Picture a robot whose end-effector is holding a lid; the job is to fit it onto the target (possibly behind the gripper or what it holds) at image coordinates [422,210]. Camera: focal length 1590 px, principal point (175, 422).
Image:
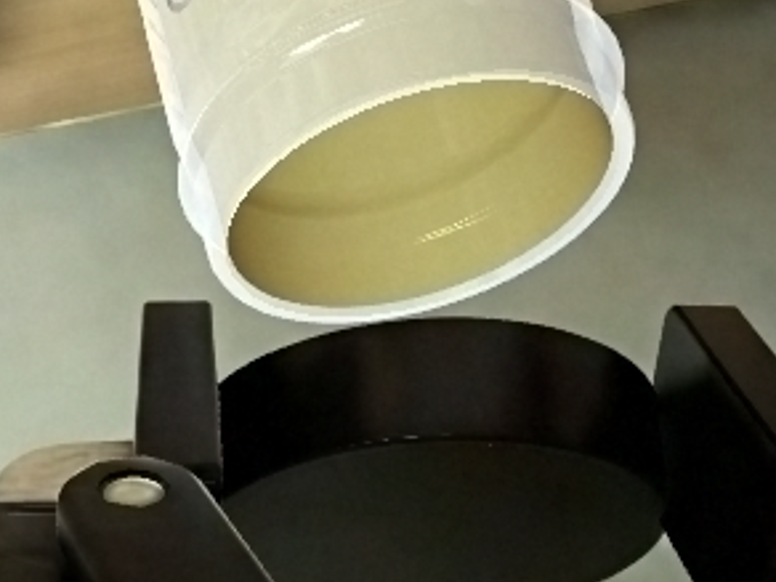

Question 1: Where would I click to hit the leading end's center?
(418, 433)
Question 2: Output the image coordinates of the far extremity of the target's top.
(448, 306)
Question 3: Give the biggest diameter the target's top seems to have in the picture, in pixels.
450 px
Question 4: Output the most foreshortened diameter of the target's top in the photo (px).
223 px
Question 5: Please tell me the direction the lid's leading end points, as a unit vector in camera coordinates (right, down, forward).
[0.00, -0.89, 0.45]
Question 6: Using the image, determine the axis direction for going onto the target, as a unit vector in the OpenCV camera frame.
[-0.20, -0.88, 0.43]
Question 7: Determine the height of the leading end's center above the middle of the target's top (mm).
16.9 mm
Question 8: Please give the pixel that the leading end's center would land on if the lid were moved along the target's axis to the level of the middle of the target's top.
(378, 302)
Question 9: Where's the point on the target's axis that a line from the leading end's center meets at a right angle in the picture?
(467, 350)
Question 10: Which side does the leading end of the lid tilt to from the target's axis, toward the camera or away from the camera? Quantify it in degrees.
Away, 4.1°
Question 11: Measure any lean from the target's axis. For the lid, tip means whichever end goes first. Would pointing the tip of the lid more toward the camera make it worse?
No
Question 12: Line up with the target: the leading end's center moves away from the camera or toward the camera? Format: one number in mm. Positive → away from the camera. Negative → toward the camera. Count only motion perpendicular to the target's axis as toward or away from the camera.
-16.6
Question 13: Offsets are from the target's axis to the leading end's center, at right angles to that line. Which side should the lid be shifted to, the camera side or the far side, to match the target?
The camera side, 16.6 mm.
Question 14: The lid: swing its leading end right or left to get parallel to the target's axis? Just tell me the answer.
Left
